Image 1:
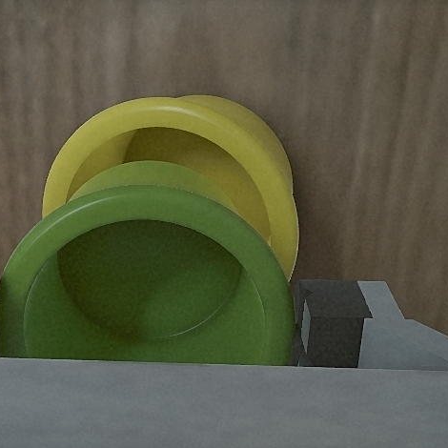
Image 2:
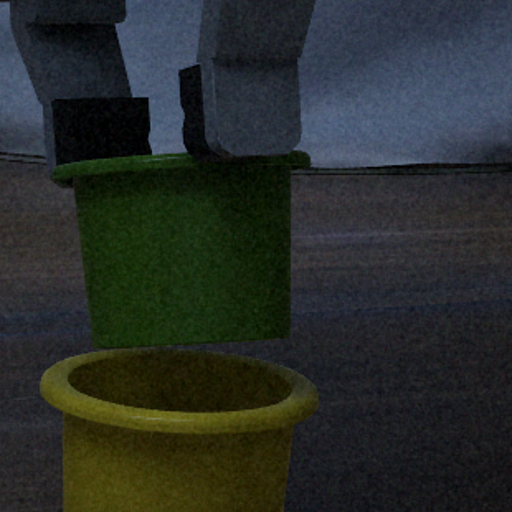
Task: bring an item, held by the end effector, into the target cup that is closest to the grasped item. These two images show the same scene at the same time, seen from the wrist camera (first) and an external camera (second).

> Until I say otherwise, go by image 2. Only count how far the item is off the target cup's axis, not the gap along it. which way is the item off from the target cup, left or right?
right
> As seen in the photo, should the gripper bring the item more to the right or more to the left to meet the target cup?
It should bring it more to the left.
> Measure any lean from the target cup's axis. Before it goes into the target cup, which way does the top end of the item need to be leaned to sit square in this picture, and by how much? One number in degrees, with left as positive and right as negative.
-6°
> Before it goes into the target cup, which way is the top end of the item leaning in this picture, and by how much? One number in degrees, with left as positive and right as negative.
6°
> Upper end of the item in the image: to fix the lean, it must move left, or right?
right
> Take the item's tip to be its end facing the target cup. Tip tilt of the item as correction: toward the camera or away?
As correction, the tip should be tilted 13° away from the camera.
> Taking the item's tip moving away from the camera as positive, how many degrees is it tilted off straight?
-13°
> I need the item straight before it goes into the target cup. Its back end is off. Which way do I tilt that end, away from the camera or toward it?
Toward the camera.
